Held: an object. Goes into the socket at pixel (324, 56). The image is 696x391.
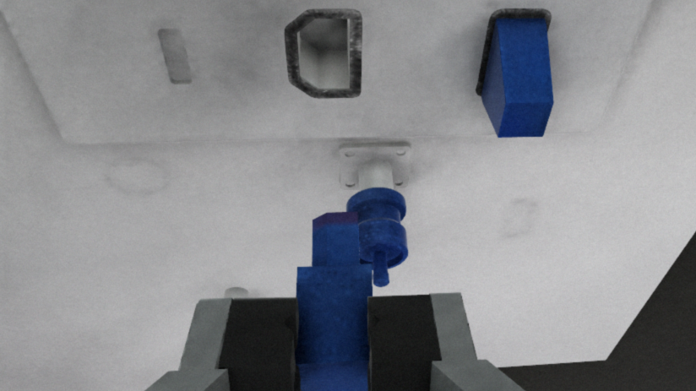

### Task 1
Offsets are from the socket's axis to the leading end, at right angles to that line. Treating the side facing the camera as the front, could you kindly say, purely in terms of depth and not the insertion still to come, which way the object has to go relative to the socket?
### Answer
Toward the front
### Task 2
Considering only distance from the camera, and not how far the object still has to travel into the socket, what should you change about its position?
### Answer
Move it closer to the camera
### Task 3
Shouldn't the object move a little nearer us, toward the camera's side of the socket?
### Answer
Yes
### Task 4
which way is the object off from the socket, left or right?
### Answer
right
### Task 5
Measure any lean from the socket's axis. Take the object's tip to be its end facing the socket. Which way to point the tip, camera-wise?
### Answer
Away from the camera.
